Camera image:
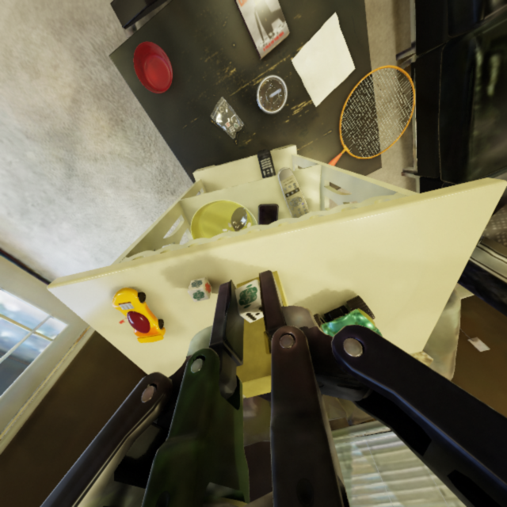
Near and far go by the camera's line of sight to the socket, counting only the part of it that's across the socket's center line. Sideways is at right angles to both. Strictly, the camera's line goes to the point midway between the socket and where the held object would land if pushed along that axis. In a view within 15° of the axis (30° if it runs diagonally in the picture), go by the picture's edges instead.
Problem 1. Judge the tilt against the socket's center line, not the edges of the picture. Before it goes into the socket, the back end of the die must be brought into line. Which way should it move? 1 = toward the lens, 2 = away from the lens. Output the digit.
2

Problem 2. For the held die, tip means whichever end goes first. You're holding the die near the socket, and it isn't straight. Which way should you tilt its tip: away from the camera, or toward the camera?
toward

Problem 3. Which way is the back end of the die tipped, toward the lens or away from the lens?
Toward the lens

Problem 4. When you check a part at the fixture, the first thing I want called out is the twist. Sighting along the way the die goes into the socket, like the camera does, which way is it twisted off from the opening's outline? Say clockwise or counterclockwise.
counterclockwise

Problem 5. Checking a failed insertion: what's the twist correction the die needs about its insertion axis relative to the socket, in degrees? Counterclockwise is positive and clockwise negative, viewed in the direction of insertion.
-7.0°

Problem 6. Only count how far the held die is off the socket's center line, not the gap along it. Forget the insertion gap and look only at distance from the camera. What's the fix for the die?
Move it toward the camera.

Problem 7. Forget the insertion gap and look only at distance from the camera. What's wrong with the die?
Too far from the camera.

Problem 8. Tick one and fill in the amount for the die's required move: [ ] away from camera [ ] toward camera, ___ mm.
Toward camera, 3.9 mm

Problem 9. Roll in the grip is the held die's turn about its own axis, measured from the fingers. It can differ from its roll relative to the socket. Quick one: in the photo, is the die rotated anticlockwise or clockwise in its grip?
It's rotated anticlockwise in its grip.

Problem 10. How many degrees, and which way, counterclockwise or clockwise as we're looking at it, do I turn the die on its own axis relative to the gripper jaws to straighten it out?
9.3 degrees clockwise

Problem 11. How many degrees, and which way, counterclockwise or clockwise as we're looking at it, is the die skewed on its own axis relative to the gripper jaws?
9.3 degrees counterclockwise
